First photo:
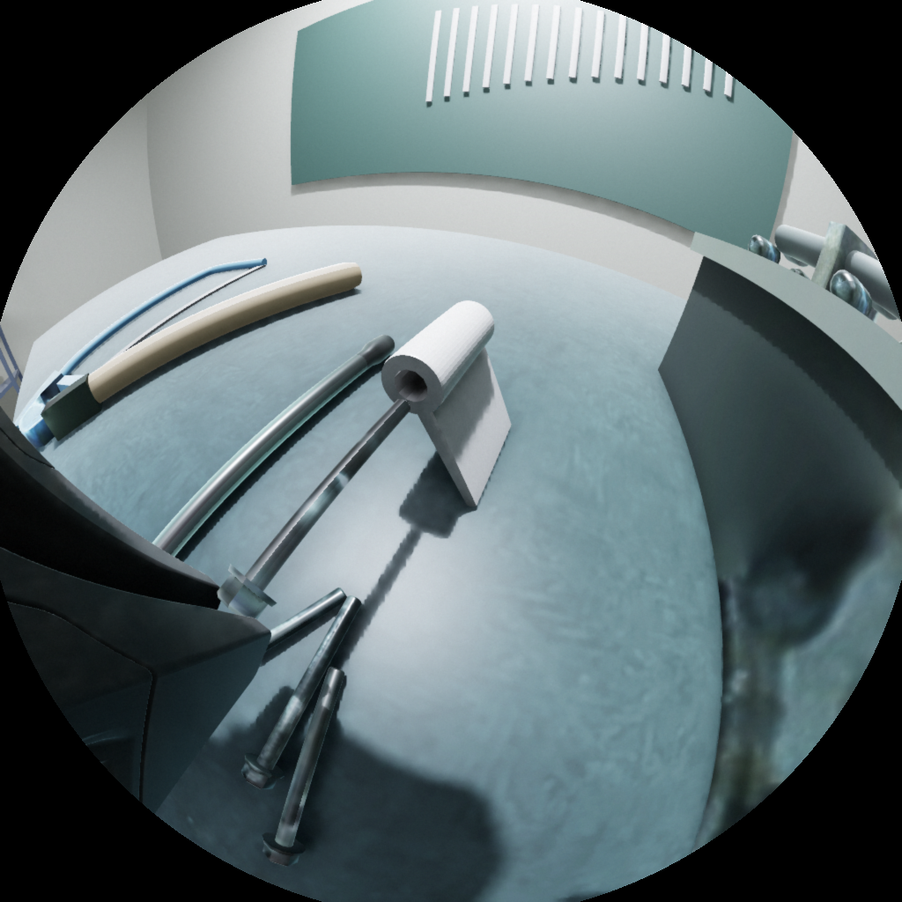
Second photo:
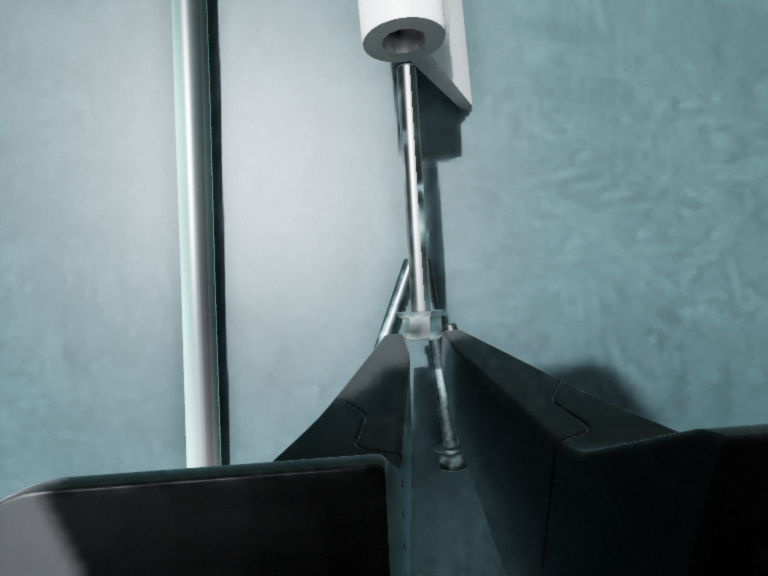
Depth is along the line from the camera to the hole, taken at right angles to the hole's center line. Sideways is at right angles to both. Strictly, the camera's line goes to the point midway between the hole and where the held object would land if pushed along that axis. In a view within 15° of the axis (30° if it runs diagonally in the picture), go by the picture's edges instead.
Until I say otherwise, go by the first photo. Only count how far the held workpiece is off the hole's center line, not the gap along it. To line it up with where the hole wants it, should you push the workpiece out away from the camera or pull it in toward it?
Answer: Pull in
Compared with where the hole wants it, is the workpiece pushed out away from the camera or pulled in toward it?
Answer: Pushed out
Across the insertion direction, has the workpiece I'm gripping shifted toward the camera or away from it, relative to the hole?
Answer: It has shifted away from the camera.
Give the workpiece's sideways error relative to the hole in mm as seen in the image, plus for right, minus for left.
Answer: +2.0 mm
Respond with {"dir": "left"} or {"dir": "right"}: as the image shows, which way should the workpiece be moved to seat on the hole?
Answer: {"dir": "left"}
